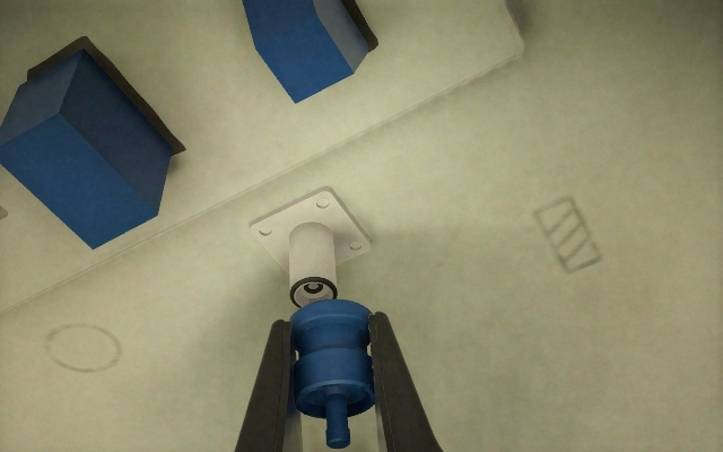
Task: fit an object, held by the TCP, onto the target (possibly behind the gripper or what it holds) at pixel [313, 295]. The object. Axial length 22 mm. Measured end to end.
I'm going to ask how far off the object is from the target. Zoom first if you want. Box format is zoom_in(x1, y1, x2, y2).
zoom_in(190, 202, 440, 452)
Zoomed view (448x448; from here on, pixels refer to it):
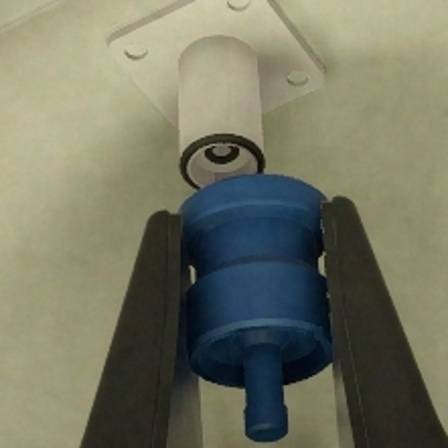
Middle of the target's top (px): x=222, y=168
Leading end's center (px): x=253, y=212
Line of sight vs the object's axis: 58 degrees
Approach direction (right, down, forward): [-0.07, -0.66, 0.75]
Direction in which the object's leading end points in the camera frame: [-0.08, -0.79, 0.61]
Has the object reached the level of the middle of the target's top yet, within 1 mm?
No
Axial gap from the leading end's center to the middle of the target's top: 6 mm
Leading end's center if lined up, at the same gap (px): x=224, y=216
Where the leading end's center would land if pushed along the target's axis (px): x=250, y=163
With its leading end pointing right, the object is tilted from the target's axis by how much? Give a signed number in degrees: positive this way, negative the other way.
0
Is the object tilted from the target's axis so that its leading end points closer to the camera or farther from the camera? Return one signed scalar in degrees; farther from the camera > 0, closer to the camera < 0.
-11
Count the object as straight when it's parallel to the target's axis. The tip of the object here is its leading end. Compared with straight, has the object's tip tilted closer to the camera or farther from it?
Closer to the camera.
